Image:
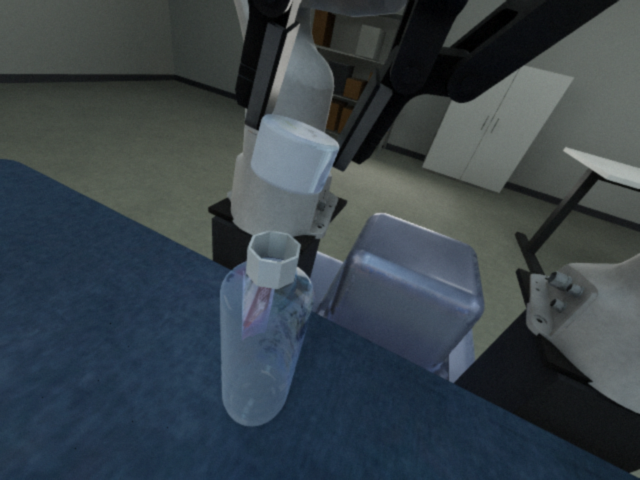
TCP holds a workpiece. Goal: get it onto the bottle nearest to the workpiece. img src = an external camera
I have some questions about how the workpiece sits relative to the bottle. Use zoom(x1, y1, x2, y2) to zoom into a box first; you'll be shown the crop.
zoom(200, 120, 420, 340)
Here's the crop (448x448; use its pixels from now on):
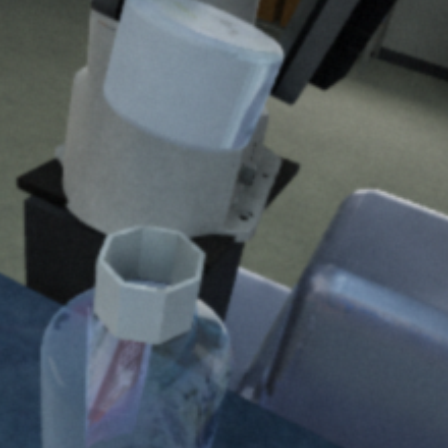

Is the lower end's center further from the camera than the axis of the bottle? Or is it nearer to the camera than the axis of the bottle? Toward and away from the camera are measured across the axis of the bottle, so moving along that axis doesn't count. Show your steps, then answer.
Lower end at (177, 117), bottle at (152, 255)
Gap along the axis ≈ 36.9 mm
Pushed straight on, it lands at (157, 250)
Its miss has a component of 6.2 px further from the camera
Scale that way ≈ 2.4 px/mm
Offset = 6.2 / 2.4 = 2.6 mm
Answer: further

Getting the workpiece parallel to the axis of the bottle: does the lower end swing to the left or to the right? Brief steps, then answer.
Lower end at (177, 117)
20 mm back along its center line: (207, 26)
If it were straight, that would be at (191, 23)
The difference has a component of 16.3 px to the right
At about 5.08 px/mm, that's 16.3 / 5.08 = 3.2 mm
Its tail end leans asin(3.2 / 20) = 9° that way, so its lower end points to the left
Answer: right

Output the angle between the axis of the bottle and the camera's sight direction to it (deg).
52
